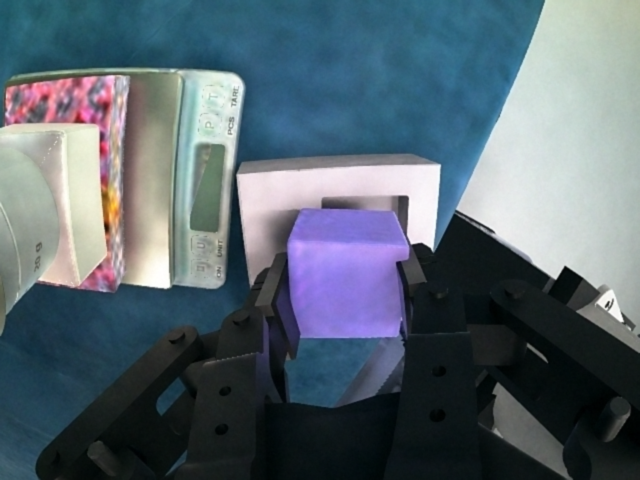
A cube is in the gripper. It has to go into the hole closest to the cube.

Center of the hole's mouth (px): (365, 236)
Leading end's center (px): (347, 249)
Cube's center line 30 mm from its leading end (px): (348, 287)
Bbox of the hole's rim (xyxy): [319, 192, 410, 279]
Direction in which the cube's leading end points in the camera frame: [0.07, -0.40, 0.92]
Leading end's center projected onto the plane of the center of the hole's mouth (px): (344, 243)
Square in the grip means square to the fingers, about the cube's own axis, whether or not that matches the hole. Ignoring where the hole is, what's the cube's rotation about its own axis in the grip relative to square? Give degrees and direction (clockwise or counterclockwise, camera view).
10° clockwise
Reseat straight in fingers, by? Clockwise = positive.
-10°
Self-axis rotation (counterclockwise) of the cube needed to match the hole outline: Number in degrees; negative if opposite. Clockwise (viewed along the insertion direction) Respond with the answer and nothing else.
0
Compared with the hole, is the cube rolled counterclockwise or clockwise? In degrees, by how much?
0°
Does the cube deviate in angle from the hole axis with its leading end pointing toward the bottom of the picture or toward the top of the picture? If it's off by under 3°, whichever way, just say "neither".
neither
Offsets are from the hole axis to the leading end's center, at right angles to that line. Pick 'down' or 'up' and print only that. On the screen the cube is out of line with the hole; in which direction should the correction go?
up
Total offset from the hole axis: 10 mm
